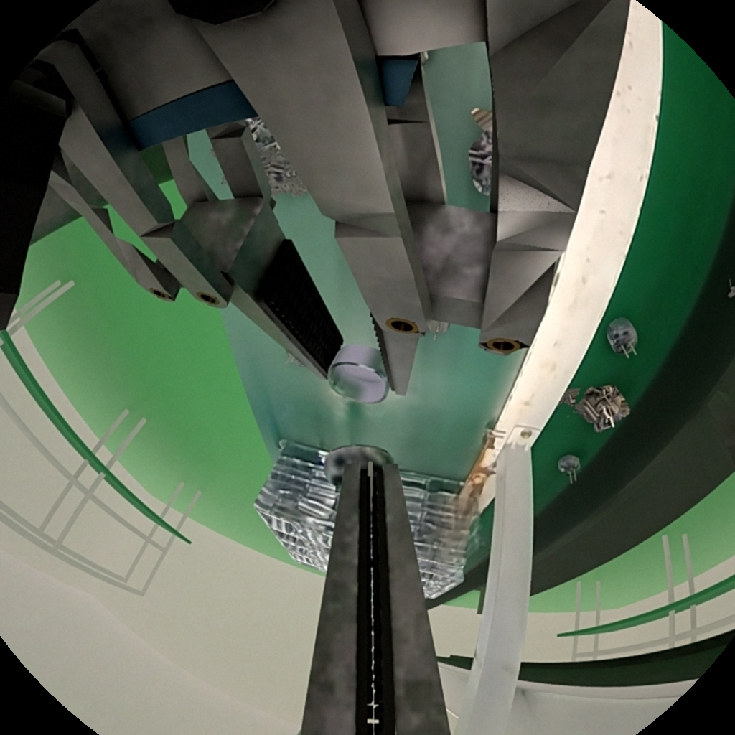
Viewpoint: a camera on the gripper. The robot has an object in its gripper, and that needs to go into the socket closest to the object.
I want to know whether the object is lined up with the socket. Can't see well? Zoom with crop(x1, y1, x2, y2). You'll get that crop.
crop(300, 320, 490, 510)
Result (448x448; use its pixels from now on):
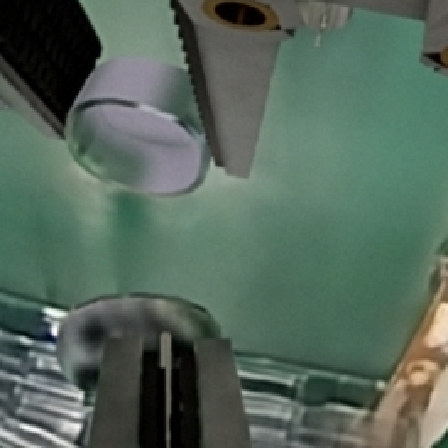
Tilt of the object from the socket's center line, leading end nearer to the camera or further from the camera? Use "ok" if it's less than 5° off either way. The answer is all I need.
further
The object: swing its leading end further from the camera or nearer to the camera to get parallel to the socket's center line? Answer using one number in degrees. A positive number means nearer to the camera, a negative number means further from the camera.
23
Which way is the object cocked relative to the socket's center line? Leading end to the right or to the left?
left
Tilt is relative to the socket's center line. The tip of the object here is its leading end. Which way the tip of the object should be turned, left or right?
It should be turned to the right.
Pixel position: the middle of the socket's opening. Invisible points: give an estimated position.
(135, 149)
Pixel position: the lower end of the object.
(139, 348)
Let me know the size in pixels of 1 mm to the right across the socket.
5.6
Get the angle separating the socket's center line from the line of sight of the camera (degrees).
47°
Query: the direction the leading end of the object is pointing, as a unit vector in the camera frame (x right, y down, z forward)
[0.00, -0.38, 0.93]
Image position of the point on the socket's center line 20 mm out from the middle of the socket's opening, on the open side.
(99, 232)
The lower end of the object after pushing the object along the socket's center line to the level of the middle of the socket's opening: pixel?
(203, 164)
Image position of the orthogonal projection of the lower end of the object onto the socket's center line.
(58, 326)
